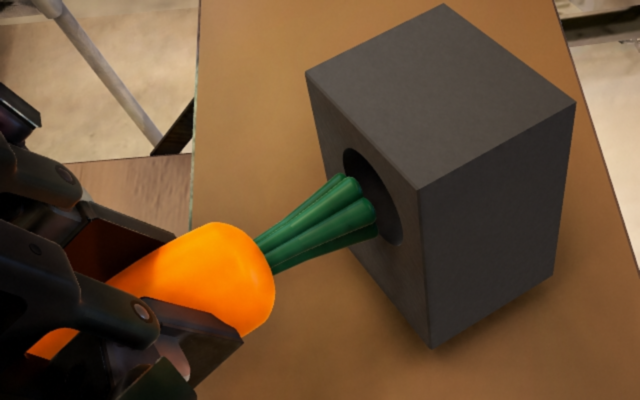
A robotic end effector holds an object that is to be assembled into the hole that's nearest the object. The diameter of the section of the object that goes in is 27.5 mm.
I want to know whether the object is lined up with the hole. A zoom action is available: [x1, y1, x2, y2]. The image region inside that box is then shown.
[90, 30, 460, 400]
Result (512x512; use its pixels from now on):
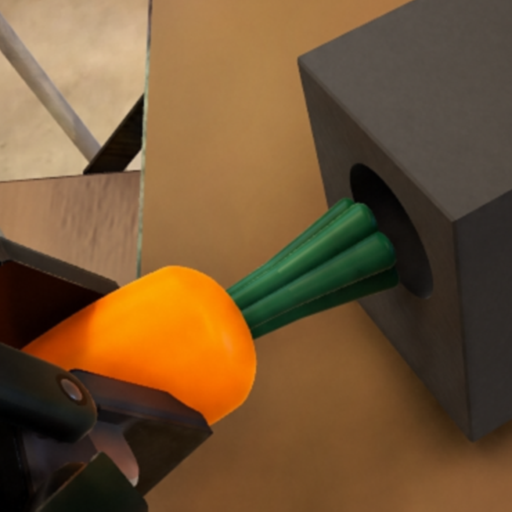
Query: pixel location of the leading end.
[377, 237]
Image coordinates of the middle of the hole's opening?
[390, 231]
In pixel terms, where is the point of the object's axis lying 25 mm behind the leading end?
[267, 299]
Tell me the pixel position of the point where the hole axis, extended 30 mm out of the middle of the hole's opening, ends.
[256, 305]
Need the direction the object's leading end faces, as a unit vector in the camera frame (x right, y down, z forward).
[0.85, -0.47, 0.24]
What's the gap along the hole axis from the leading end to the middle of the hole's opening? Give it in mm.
2.3 mm
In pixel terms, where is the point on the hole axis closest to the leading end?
[379, 237]
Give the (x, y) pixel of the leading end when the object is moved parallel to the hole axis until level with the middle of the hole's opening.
[387, 232]
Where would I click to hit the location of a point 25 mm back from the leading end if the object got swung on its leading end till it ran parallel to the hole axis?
[266, 298]
